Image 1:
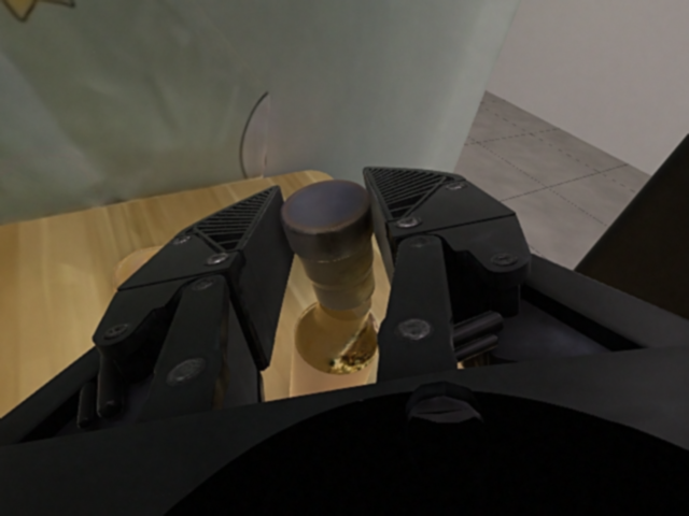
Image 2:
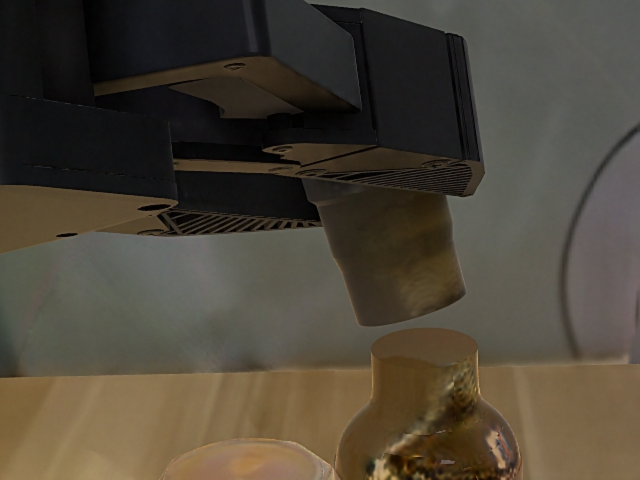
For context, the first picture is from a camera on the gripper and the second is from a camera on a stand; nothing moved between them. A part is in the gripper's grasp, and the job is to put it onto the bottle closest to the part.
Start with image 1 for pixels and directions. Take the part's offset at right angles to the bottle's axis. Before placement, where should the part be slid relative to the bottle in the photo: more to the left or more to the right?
It should be slid more to the right.
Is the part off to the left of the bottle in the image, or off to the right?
It's off to the left.
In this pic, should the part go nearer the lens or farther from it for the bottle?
Farther
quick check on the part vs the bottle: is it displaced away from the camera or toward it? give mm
toward the camera, 2 mm
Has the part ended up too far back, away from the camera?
No
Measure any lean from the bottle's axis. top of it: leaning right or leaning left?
left
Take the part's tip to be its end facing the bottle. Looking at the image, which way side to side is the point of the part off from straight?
Right
